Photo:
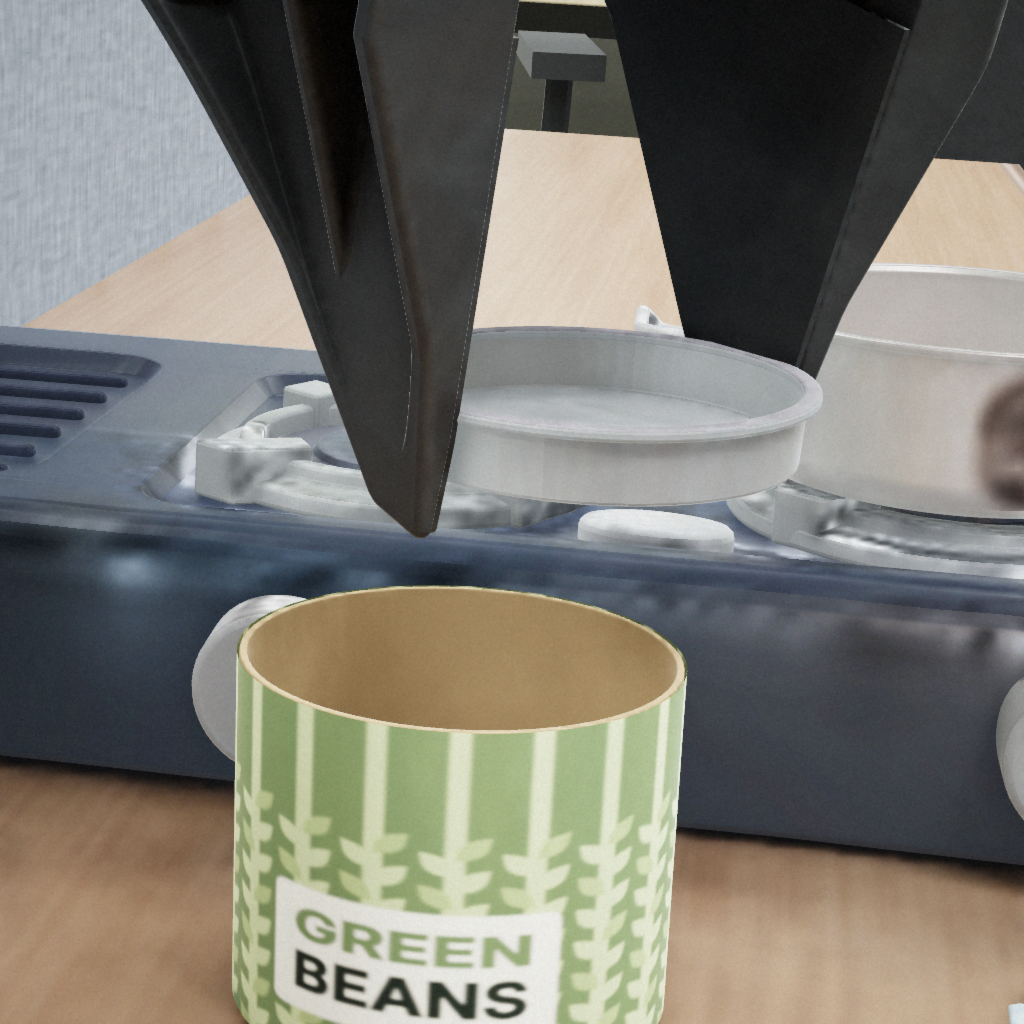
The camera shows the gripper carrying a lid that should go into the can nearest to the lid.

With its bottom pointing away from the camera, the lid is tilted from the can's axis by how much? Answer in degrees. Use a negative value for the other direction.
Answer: +1

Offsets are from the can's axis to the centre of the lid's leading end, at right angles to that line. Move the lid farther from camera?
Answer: No

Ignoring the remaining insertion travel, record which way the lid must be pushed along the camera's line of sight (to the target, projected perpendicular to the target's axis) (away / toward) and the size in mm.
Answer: Toward, 10.5 mm

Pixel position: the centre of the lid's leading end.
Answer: (590, 449)

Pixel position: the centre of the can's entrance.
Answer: (462, 653)

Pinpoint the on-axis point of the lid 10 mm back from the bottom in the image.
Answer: (595, 380)

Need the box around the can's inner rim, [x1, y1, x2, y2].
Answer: [247, 588, 677, 730]

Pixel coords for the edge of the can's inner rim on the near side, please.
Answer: (452, 729)

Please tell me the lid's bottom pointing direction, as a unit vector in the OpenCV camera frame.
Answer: [-0.05, 0.96, 0.28]

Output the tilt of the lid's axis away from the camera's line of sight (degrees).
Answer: 75°

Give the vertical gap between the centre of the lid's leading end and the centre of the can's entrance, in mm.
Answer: 27.9 mm

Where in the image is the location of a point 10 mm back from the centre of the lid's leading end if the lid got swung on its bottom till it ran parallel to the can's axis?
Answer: (595, 380)

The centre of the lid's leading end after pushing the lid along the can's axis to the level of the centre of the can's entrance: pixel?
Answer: (578, 636)

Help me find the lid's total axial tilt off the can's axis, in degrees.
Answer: 1°
